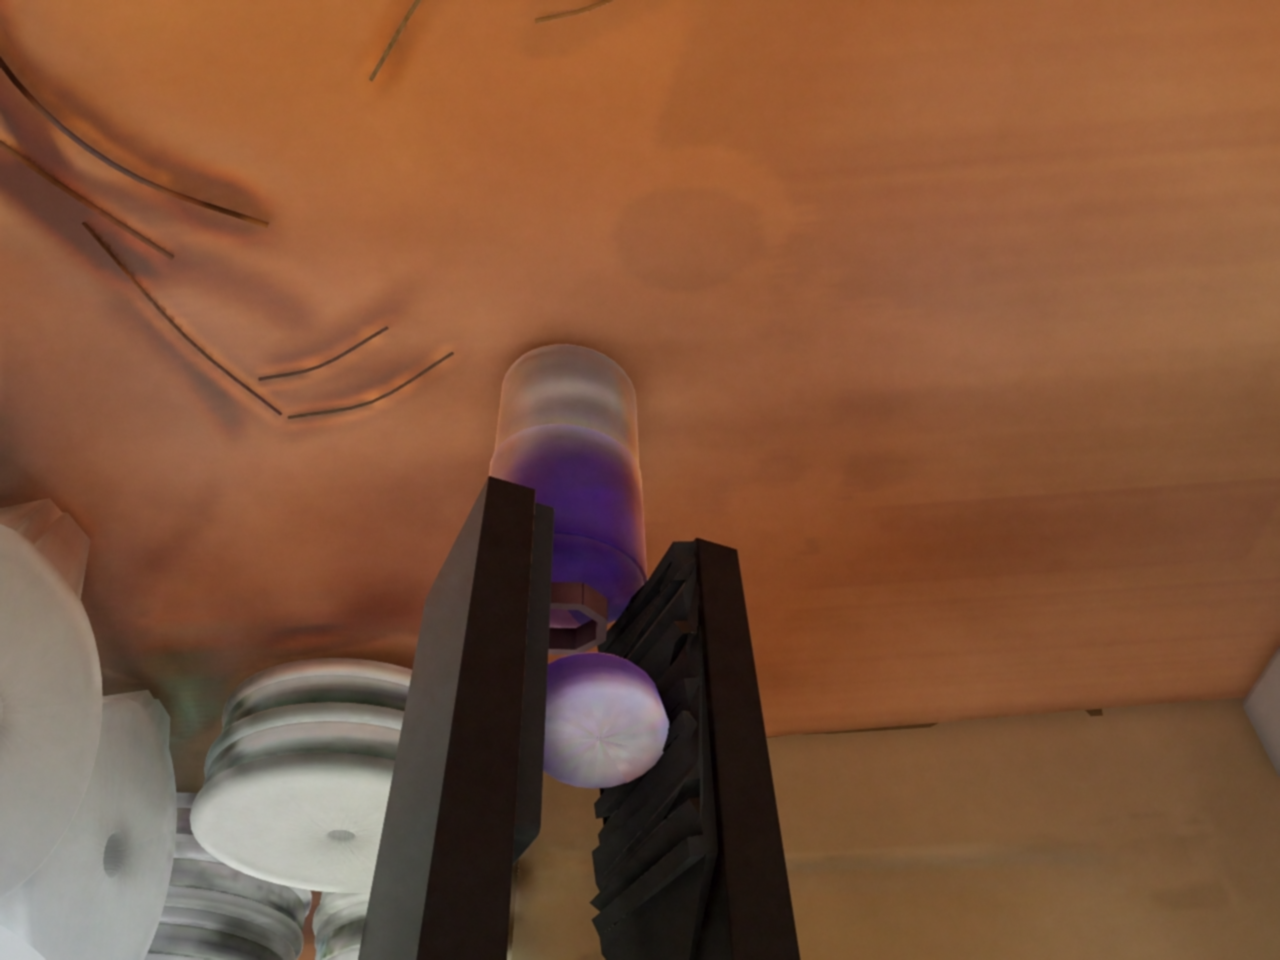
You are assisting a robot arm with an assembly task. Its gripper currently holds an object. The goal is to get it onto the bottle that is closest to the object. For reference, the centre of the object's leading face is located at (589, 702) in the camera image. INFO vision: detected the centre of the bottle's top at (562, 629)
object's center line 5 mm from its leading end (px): (595, 728)
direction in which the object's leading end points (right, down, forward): [-0.18, -0.42, 0.89]
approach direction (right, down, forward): [-0.03, -0.73, 0.69]
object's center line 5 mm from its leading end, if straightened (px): (589, 738)
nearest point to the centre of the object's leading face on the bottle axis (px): (559, 742)
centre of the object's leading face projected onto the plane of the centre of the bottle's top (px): (590, 587)

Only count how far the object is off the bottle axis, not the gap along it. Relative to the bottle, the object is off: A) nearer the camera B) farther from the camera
A

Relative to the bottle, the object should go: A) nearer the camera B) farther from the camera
B

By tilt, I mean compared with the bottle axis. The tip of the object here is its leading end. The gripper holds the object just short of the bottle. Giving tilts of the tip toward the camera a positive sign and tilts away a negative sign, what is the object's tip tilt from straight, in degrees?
-21°

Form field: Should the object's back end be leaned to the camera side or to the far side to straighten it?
The back end should be leaned 21° to the far side.

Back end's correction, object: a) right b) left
b

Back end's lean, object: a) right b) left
a
